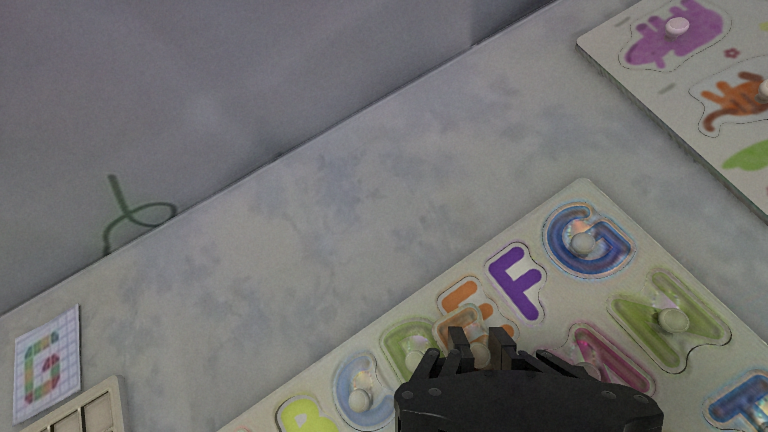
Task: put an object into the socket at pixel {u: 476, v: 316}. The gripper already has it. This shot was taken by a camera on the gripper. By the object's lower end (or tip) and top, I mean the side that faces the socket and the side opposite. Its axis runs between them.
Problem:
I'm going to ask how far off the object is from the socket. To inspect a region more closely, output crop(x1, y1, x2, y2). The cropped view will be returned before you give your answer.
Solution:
crop(310, 192, 550, 432)
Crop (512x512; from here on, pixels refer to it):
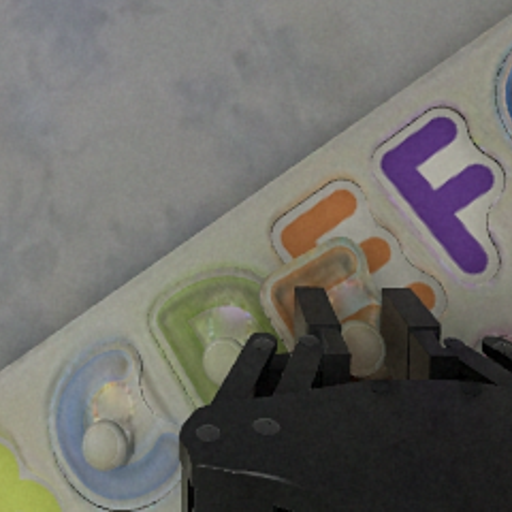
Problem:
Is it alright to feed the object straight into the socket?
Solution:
Not yet. Swing the object's top 15° to the left and 4° toward the bottom of the picture, pivoting on its lower end. Turn it 4° anticlockwise, as seen from its top. Move the object 2 mm to the right and 18 mm toward the top of the picture. Then slide it straight in.
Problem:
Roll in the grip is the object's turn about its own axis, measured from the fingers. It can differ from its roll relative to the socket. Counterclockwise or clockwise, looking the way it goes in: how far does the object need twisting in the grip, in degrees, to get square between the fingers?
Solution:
clockwise, 31 degrees
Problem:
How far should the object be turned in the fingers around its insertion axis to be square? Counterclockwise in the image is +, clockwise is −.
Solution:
-31°
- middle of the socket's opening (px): (354, 265)
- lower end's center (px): (349, 336)
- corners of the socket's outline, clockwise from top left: (259, 231), (344, 166), (458, 303), (365, 374)
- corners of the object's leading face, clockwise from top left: (249, 287), (344, 227), (455, 388), (354, 459)
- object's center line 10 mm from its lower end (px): (358, 333)
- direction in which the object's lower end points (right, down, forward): [0.01, 0.42, 0.91]
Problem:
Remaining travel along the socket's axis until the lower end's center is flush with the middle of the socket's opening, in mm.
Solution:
Can't tell exactly when looking along the axis: about 1 to 24 mm. A look from the side would help.
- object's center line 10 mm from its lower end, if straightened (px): (347, 337)
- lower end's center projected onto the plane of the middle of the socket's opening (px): (351, 335)
